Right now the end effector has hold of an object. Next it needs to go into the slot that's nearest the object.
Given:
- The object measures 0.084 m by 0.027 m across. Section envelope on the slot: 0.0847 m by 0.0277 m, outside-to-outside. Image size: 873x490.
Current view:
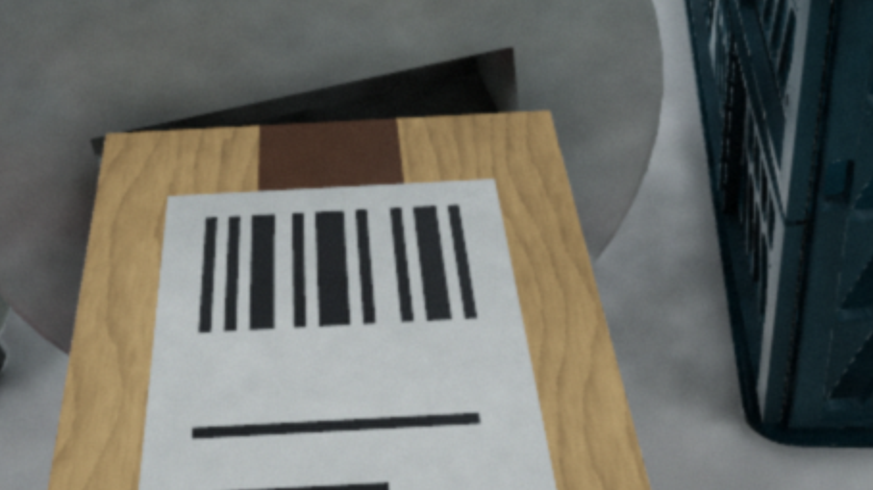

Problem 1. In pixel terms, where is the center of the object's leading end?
(330, 173)

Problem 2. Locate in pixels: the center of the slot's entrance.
(314, 150)

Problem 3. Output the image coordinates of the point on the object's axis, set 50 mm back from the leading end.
(340, 377)

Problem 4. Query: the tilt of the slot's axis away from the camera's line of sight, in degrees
33°

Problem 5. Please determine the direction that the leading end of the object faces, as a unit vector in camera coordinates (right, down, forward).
[-0.03, -0.65, 0.76]

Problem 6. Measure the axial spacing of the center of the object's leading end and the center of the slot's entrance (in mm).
8.8 mm

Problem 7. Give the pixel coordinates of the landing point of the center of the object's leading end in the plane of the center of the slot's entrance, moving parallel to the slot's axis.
(324, 149)

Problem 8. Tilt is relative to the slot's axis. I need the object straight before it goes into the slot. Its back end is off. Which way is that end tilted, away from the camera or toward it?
Away from the camera.

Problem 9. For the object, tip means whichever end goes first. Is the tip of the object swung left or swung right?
It's swung right.

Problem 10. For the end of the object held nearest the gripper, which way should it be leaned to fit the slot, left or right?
right

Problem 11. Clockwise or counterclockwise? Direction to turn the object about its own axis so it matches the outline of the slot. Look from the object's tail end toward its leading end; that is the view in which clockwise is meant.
Counterclockwise
